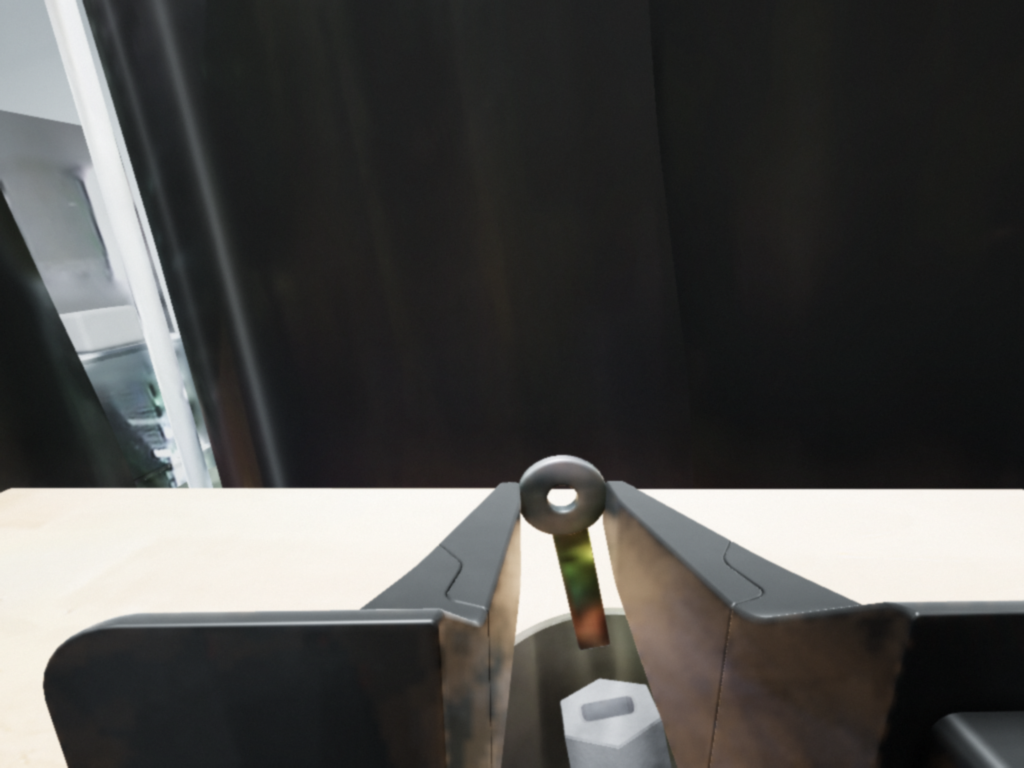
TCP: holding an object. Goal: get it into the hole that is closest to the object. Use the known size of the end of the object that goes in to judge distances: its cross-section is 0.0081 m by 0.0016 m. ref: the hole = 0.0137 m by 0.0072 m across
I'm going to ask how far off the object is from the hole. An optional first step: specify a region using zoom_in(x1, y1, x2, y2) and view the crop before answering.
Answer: zoom_in(410, 418, 760, 768)
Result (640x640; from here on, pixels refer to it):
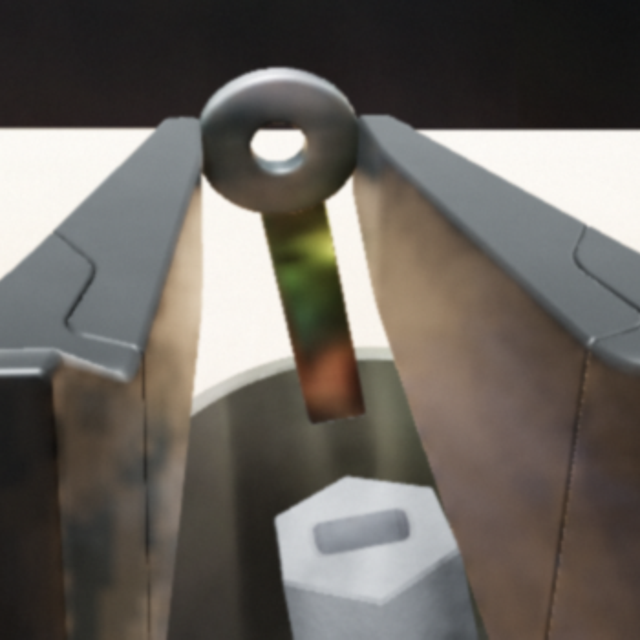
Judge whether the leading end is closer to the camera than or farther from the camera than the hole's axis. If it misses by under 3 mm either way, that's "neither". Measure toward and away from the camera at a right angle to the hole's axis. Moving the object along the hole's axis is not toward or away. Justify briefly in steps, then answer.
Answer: Leading end at (338, 418), hole at (361, 531)
Gap along the axis ≈ 18.5 mm
Pushed straight in, it lands at (364, 553)
Its miss has a component of 22.3 px closer to the camera
Scale that way ≈ 4.74 px/mm
Offset = 22.3 / 4.74 = 4.7 mm
So: Closer
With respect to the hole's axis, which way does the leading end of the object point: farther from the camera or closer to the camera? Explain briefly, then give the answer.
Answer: If it were straight, the object would be seen about 63° from end-on
It's seen about 40° from end-on
Its back end leans 63 - 40 = 23° closer to the camera, so its leading end points farther from the camera
So: Farther
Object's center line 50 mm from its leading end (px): (271, 114)
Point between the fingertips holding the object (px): (262, 159)
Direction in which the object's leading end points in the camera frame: [0.22, 0.91, 0.36]
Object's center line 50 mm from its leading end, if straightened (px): (267, 60)
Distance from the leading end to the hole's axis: 4.7 mm
